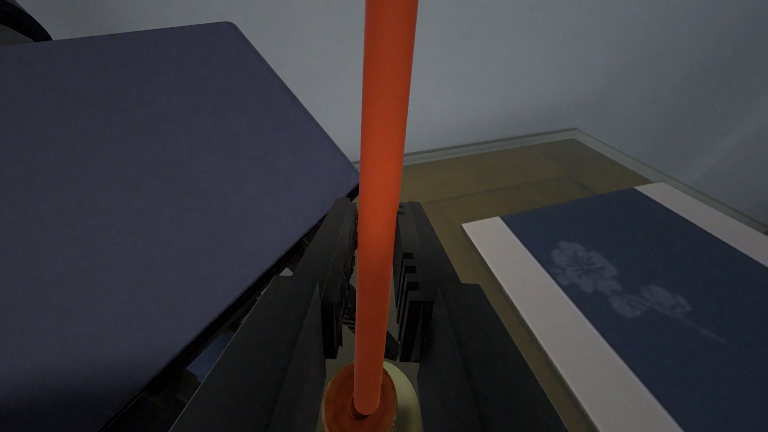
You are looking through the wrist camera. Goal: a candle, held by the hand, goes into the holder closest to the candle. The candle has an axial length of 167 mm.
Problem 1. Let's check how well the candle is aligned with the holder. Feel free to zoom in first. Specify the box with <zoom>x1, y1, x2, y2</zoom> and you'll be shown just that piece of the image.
<zoom>290, 282, 440, 432</zoom>
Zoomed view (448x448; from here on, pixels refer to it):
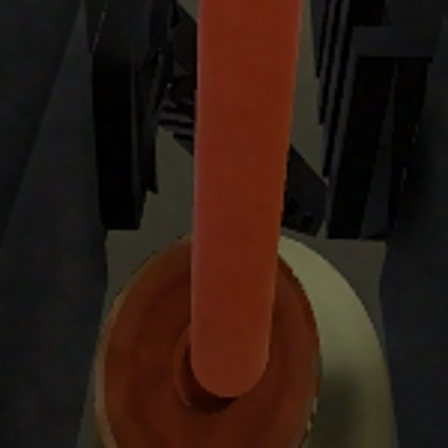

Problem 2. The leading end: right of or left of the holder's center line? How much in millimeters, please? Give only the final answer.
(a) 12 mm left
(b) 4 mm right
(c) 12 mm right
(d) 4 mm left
b

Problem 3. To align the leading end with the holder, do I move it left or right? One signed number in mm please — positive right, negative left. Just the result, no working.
-4

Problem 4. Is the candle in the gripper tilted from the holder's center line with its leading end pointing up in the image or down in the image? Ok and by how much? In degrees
Down, 20.2°

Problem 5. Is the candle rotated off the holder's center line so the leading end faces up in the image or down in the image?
Down
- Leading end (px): (229, 354)
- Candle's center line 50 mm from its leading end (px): (244, 112)
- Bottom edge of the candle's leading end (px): (227, 401)
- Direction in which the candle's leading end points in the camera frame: [-0.07, 0.91, 0.41]
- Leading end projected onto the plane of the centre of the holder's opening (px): (232, 359)
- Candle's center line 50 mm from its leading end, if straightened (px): (182, 279)
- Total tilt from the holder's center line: 21.1°
